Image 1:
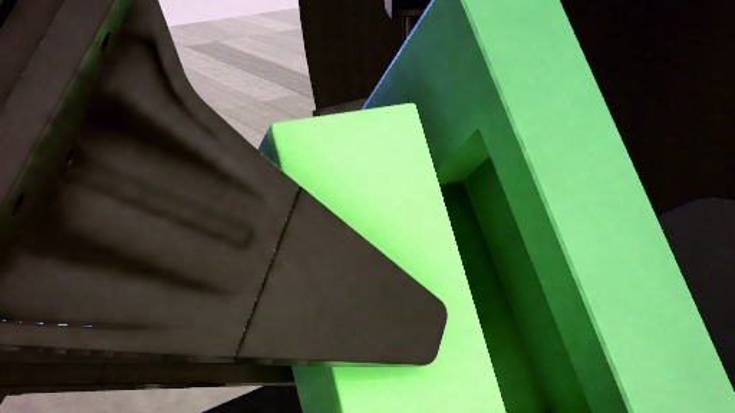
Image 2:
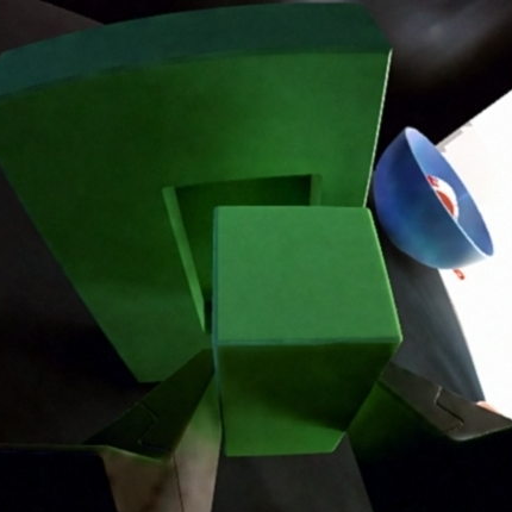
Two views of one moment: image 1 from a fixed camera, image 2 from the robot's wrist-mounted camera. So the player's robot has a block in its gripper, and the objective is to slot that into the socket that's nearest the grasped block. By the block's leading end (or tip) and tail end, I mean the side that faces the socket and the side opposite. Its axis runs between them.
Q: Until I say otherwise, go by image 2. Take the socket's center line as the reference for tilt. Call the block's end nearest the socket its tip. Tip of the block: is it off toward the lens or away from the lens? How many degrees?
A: Away from the lens, 2.0°

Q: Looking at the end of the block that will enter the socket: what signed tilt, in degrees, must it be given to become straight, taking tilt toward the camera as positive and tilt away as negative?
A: 2.0°

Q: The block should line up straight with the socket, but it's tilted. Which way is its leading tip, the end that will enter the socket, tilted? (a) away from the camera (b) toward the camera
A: a

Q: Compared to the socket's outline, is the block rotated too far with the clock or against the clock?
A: with

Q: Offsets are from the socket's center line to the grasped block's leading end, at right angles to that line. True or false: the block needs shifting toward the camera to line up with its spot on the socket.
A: False

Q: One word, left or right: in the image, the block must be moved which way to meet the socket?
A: left

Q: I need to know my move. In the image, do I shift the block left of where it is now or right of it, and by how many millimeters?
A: Left of it, 7 mm
